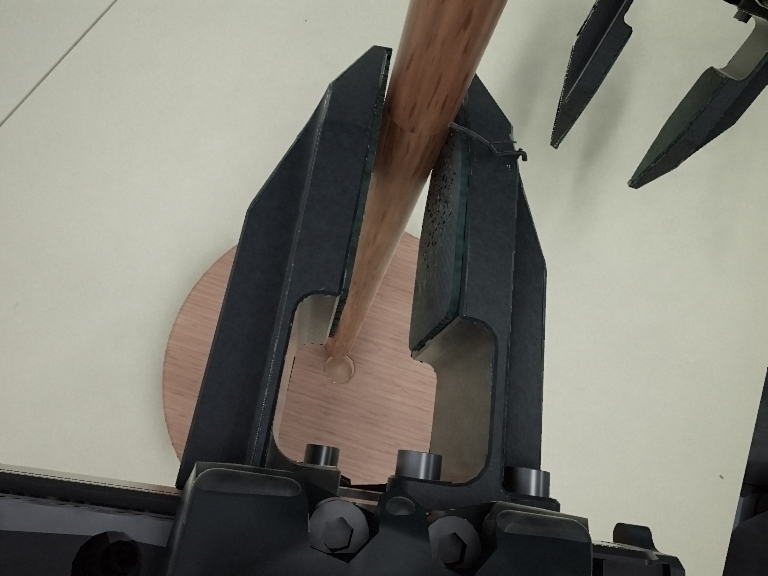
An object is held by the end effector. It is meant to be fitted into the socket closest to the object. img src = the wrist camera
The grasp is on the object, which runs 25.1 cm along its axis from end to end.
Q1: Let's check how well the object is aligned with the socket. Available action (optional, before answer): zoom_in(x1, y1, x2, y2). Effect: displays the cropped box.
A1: zoom_in(290, 290, 430, 430)
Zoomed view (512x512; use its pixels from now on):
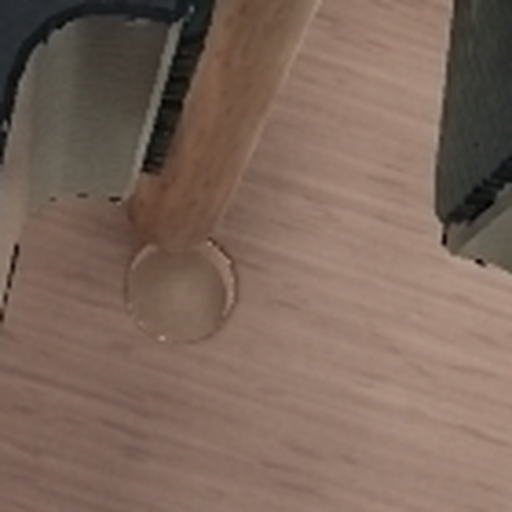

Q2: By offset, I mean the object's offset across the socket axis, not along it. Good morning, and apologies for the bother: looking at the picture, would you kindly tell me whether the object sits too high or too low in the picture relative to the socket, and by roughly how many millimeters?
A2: Too high, by 10 mm

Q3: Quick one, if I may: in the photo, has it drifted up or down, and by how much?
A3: Up, 10 mm

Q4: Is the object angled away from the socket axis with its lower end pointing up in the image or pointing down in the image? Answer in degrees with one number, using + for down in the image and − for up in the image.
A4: 4

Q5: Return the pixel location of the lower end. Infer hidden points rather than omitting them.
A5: (174, 202)

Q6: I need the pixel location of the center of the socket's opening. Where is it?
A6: (181, 285)

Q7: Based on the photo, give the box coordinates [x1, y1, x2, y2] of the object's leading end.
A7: [124, 154, 224, 252]

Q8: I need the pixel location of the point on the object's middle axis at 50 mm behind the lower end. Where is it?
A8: (222, 64)

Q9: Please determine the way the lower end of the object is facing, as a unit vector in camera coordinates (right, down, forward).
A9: [-0.17, 0.36, 0.92]

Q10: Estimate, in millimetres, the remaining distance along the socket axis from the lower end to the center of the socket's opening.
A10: Hard to tell from nearly end-on: about 0 to 18 mm. A look from the side would help.

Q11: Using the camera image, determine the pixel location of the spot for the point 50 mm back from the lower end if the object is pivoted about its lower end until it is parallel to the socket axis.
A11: (209, 103)

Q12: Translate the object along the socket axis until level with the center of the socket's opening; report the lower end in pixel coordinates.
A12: (173, 204)
